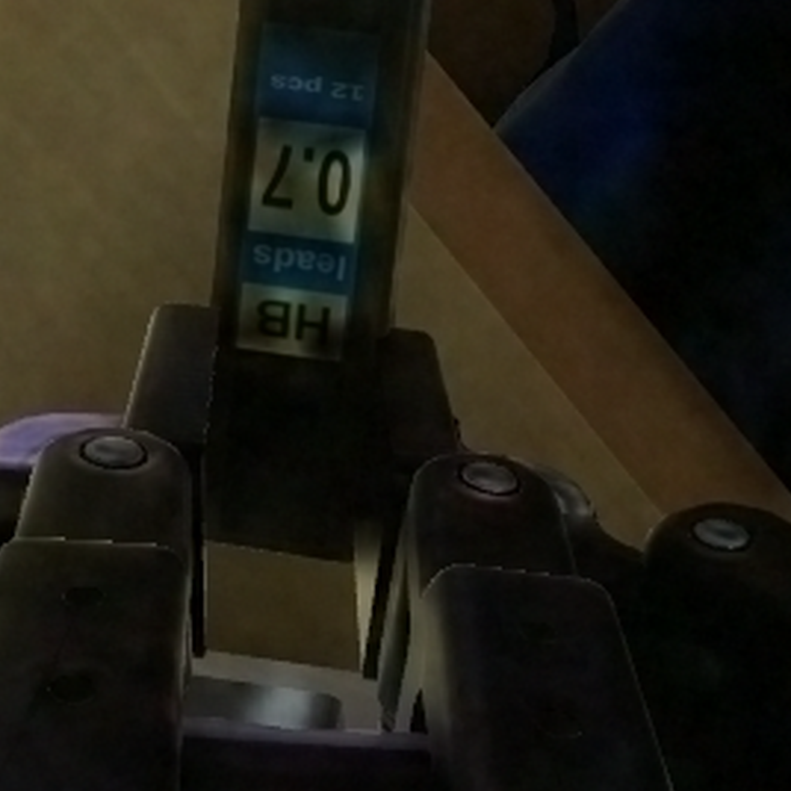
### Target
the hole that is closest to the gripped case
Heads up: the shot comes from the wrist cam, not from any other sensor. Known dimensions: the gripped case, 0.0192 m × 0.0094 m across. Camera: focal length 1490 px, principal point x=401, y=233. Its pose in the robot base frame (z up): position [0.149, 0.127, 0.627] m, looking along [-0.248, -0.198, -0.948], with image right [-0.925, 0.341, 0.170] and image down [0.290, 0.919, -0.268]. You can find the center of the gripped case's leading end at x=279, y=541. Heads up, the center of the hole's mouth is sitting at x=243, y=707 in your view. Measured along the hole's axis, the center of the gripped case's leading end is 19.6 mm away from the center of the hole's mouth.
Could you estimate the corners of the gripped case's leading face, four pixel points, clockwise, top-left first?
x=206, y=515, x=371, y=540, x=358, y=570, x=184, y=542
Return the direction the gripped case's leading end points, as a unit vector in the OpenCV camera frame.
[-0.11, 0.98, 0.15]
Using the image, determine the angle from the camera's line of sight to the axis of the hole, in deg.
65.2°
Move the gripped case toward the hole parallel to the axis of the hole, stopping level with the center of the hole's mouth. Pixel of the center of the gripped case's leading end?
x=247, y=708
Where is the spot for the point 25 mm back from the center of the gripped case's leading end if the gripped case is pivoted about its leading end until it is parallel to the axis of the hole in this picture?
x=322, y=323
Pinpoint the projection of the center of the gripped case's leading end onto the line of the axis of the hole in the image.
x=276, y=541
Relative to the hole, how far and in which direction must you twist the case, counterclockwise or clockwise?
Twist it 13.0° counterclockwise.
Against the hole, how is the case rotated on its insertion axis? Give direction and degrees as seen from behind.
Clockwise 13.0°
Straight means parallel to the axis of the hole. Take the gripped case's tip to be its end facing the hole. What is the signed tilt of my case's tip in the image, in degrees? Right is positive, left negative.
4.8°
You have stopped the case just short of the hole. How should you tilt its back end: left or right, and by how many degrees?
Right, 4.8°
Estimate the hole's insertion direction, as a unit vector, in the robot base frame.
[0.43, 0.81, -0.40]
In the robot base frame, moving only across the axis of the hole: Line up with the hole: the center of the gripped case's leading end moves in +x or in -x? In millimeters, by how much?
0 mm
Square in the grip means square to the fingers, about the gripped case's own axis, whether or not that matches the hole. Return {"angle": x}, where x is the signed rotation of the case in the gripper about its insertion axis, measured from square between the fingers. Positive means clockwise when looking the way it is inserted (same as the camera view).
{"angle": 12.3}
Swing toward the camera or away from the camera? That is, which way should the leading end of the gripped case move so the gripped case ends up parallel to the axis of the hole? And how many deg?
Toward, 1.9°
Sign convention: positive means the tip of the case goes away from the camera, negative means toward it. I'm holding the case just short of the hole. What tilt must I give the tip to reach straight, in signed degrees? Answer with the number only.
-1.9
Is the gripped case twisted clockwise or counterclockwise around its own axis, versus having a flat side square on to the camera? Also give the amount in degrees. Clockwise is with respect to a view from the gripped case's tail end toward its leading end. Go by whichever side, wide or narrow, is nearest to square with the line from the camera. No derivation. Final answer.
Clockwise, 9.9°
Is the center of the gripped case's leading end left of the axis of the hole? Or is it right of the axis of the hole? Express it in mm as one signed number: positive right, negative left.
0
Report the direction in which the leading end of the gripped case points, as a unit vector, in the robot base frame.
[0.35, 0.84, -0.42]
